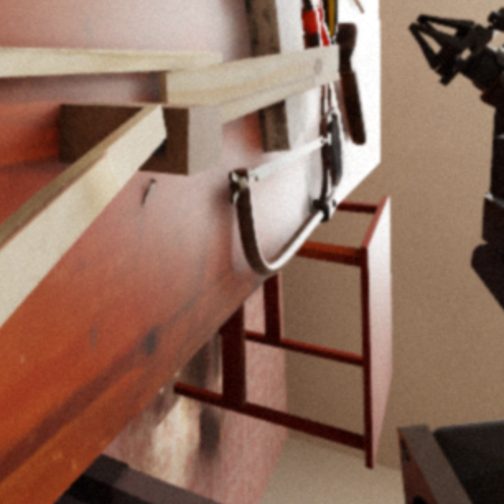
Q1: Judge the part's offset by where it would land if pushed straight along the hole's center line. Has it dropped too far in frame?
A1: No

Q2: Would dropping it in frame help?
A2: Yes

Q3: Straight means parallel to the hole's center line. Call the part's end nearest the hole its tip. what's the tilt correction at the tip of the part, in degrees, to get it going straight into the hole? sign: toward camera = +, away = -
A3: +6°

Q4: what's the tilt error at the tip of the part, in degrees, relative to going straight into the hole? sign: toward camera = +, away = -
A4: -6°

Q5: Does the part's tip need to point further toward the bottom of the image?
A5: Yes

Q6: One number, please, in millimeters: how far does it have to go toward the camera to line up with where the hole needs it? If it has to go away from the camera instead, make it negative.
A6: -9.3 mm

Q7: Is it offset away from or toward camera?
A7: Toward
